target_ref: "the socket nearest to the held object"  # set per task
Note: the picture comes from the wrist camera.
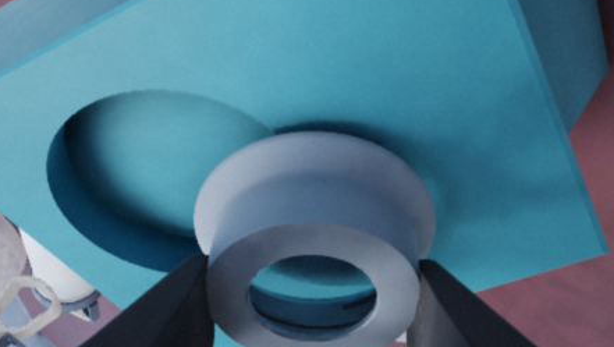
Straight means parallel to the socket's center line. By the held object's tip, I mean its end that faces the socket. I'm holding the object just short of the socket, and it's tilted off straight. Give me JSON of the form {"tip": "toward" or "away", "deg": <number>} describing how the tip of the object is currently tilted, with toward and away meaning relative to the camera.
{"tip": "away", "deg": 3}

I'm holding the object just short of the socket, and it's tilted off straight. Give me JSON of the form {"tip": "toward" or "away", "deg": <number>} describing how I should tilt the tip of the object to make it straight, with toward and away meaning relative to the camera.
{"tip": "toward", "deg": 3}

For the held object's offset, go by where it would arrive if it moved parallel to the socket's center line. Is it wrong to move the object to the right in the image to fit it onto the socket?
Yes
